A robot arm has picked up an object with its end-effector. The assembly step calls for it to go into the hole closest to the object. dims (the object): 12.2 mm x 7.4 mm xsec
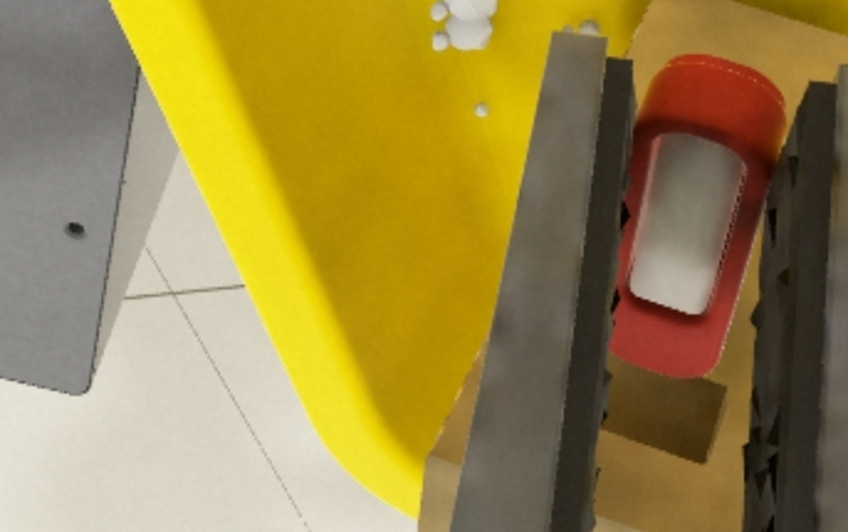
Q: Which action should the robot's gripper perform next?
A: Swing the object's rear end 9 deg further from the camera, pivoting on its leading end. Shift the object 1.8 mm further from the camera. Then guide it straight in.
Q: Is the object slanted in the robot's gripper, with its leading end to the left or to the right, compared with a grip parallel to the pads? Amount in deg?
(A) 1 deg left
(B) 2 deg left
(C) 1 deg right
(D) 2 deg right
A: B
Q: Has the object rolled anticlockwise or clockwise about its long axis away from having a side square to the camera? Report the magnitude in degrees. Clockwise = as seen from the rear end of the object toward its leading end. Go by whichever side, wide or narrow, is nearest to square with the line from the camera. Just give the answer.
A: 4 deg clockwise
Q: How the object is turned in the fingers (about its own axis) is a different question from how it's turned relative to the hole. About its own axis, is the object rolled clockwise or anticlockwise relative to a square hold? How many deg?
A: 12 deg clockwise
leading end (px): (659, 340)
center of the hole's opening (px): (649, 401)
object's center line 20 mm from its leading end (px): (687, 222)
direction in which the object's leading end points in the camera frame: [-0.10, 0.64, 0.76]
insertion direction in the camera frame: [-0.14, 0.75, 0.65]
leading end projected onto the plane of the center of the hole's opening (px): (641, 414)
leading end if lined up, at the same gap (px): (668, 327)
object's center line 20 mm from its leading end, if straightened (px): (694, 196)
